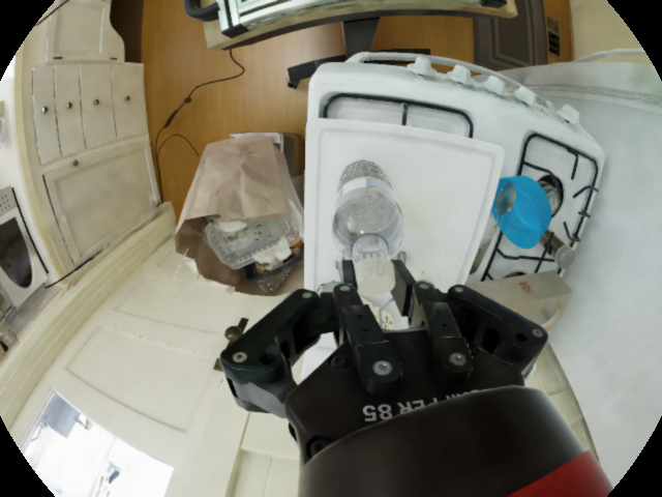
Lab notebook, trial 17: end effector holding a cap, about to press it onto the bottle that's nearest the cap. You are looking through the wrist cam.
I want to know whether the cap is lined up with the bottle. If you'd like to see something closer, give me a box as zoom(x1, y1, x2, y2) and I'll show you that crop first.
zoom(310, 190, 420, 300)
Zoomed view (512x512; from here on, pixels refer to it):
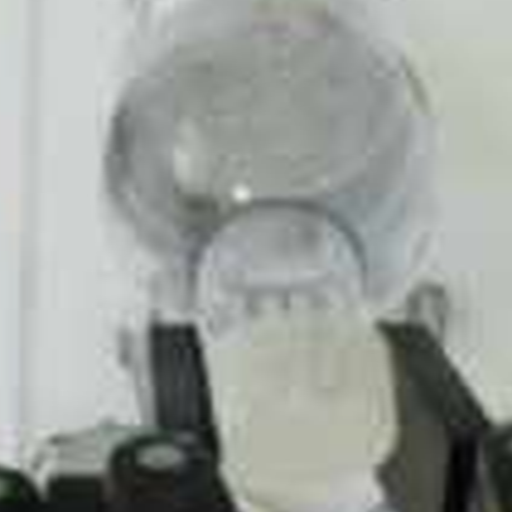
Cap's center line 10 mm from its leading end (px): (297, 431)
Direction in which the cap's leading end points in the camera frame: [-0.01, -0.80, 0.60]
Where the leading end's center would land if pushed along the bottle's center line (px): (286, 319)
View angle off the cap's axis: 59 degrees
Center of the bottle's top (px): (281, 318)
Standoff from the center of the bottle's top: 12.4 mm
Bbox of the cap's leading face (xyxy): [190, 312, 387, 416]
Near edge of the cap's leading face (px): (286, 312)
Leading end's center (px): (290, 368)
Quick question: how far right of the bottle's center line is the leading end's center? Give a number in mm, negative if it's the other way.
0.6
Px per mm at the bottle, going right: 6.8
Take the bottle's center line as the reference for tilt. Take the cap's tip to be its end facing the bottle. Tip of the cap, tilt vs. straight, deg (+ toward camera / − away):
23°
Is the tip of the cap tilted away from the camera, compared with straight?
No
